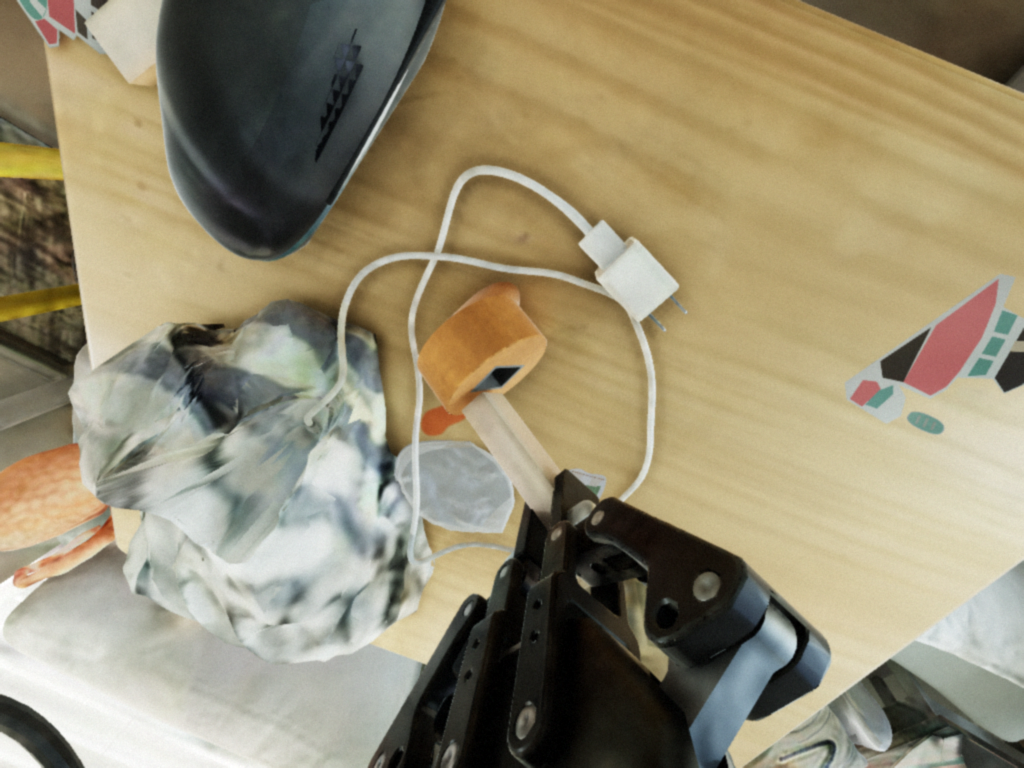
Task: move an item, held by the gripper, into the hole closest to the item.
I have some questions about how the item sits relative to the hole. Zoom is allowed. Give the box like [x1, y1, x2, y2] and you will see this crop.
[410, 330, 590, 510]
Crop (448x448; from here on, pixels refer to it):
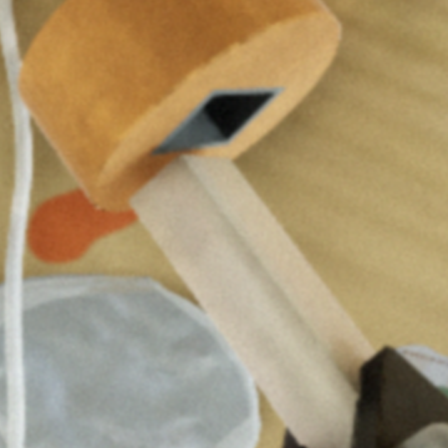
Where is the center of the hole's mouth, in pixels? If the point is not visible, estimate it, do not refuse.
(221, 119)
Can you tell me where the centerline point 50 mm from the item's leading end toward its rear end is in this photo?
(336, 391)
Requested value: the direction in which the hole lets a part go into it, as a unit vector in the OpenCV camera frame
[-0.58, -0.77, 0.27]
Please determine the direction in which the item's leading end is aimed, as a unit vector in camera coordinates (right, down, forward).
[-0.59, -0.76, 0.27]
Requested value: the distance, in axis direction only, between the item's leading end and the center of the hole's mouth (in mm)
5 mm
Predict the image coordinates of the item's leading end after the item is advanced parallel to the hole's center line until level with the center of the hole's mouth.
(166, 158)
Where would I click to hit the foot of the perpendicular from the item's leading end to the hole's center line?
(235, 138)
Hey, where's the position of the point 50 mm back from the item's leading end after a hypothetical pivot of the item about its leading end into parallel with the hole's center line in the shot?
(335, 392)
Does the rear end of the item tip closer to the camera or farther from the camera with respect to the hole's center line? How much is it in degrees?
0°
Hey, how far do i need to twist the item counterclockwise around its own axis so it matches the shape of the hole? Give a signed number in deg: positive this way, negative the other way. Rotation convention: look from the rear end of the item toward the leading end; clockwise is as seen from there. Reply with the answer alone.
9
